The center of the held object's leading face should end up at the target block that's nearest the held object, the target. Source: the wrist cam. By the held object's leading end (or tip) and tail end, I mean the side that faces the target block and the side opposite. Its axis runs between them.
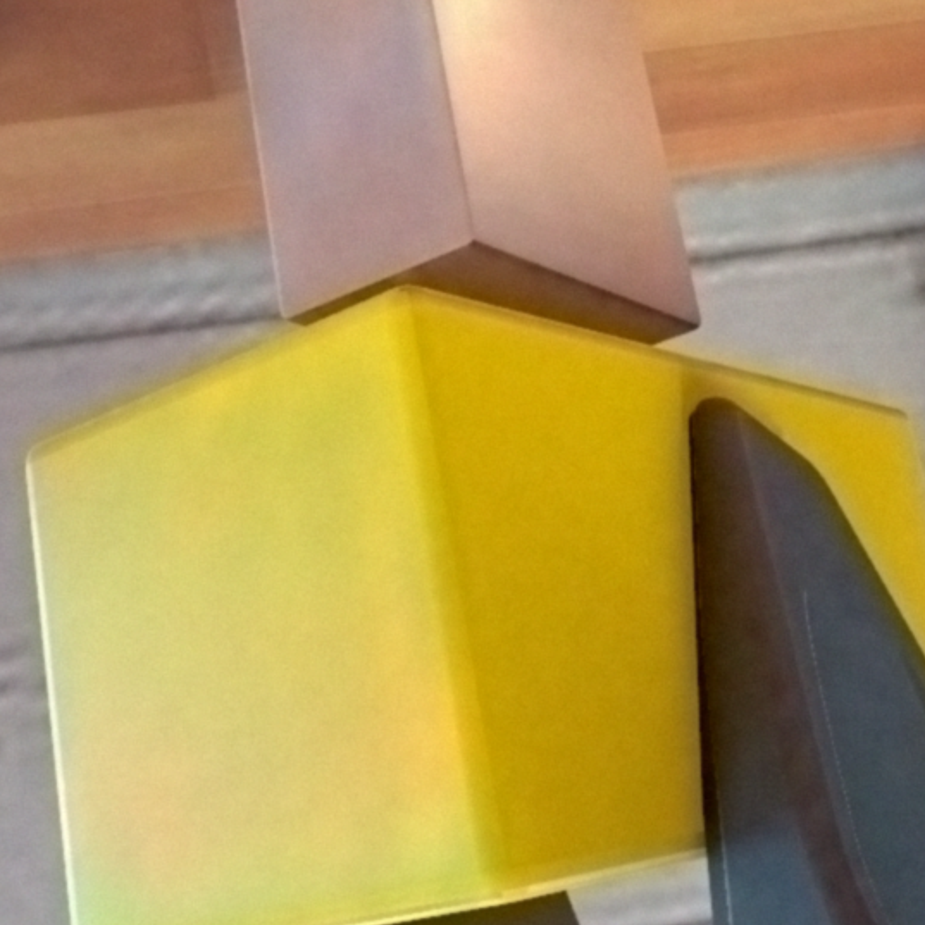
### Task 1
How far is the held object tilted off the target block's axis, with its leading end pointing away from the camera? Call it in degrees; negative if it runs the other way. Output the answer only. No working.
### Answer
-1
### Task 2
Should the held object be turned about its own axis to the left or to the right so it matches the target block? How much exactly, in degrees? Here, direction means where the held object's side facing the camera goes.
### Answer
2° right
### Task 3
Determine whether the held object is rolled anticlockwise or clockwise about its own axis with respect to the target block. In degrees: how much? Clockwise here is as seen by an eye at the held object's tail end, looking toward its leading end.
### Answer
2° anticlockwise
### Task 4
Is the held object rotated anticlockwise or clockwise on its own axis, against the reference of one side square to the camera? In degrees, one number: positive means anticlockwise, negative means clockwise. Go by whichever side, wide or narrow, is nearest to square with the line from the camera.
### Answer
33
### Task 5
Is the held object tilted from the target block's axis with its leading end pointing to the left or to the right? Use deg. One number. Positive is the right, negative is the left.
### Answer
0
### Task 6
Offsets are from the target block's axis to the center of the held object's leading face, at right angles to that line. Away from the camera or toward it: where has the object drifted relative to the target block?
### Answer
Toward it
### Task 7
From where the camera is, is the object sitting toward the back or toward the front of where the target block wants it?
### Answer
front
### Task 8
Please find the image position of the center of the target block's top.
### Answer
[513, 325]
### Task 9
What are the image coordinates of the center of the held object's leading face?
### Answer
[529, 423]
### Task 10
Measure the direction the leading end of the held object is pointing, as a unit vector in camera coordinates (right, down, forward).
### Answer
[-0.18, -0.94, 0.29]
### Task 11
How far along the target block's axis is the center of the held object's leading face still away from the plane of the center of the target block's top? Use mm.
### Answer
7 mm
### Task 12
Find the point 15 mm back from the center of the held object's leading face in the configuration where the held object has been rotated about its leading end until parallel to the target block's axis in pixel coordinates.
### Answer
[571, 651]
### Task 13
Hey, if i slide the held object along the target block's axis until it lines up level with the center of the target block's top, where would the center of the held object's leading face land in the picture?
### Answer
[510, 319]
